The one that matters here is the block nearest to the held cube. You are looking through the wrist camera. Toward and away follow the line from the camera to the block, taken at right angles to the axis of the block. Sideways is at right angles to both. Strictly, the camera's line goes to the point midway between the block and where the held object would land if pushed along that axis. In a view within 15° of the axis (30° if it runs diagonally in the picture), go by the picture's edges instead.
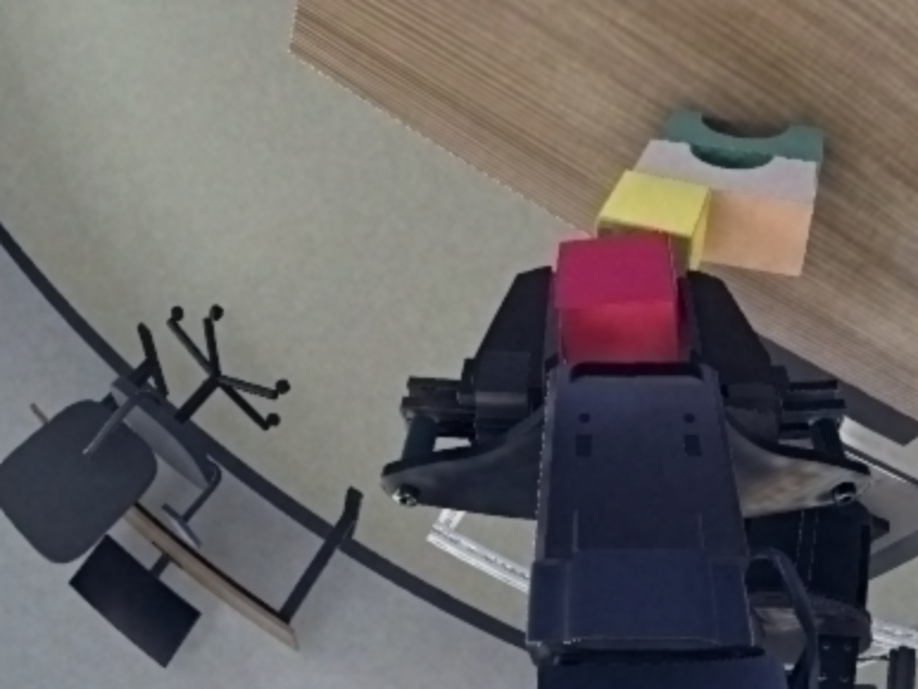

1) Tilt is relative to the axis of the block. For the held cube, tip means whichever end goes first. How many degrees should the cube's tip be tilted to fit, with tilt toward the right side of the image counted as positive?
16.2°

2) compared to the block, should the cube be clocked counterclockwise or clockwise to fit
clockwise

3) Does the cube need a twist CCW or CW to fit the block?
It needs a 10.0° twist CW.

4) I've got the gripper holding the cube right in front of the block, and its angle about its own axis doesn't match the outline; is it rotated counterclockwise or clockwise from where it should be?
It's rotated 10.0° counterclockwise from where it should be.

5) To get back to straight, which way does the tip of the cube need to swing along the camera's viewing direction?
Toward the camera

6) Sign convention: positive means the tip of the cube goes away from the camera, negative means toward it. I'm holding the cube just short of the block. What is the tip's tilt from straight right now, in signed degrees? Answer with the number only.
7.4

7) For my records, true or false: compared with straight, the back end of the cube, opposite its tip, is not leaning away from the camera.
True

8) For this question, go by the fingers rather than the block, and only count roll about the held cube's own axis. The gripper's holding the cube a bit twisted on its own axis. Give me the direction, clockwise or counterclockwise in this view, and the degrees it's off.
Counterclockwise, 8.5°

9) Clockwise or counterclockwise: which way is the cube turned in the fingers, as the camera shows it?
counterclockwise

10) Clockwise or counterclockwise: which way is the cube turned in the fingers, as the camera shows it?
counterclockwise

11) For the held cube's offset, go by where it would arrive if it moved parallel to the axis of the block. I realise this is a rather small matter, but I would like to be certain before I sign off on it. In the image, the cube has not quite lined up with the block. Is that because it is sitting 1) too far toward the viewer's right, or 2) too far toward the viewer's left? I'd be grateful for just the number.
2

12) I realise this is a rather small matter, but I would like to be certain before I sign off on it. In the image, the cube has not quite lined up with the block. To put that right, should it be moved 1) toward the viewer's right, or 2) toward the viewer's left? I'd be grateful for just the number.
1

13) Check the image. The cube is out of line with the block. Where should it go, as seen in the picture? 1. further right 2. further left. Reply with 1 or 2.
1
